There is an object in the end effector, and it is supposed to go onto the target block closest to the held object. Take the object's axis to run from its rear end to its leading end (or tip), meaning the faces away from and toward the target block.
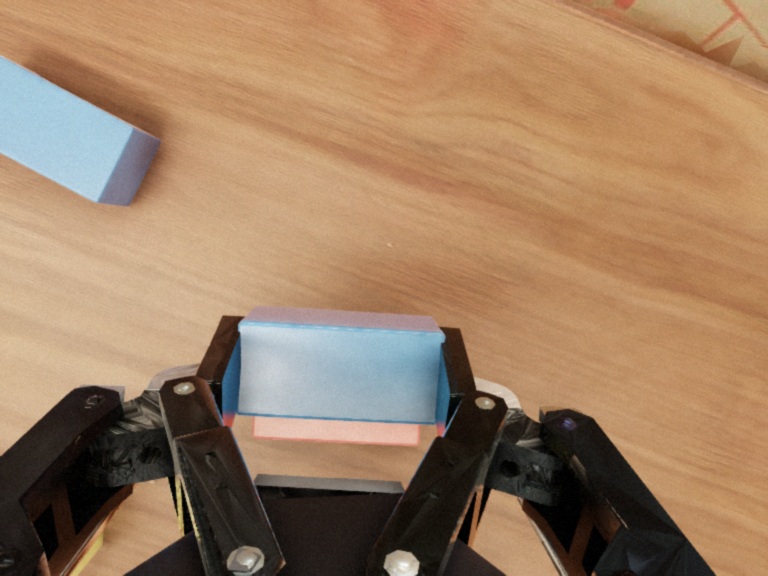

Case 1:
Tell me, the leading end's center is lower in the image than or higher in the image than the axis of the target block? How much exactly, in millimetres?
Higher, 20.7 mm

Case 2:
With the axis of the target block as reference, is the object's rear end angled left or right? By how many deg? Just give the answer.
Right, 1°

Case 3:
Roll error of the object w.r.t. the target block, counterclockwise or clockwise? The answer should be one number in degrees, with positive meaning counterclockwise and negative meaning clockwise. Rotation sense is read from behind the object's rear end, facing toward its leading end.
-1

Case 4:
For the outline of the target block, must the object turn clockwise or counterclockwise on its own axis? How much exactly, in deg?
Counterclockwise, 1°

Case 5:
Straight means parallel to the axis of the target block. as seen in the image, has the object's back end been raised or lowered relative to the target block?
it's been lowered.

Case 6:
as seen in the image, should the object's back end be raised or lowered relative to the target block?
it should be raised.
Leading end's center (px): (342, 351)
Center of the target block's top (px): (337, 403)
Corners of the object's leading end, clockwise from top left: (253, 304), (434, 315), (427, 396), (250, 387)
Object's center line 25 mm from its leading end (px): (340, 370)
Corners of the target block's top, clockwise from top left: (253, 359), (423, 366), (419, 446), (251, 440)
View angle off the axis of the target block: 16°
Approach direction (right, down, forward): [-0.02, -0.09, 1.00]
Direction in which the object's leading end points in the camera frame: [-0.05, -0.12, 0.99]
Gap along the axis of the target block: 10.3 mm
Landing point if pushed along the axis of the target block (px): (343, 345)
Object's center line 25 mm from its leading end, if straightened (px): (338, 368)
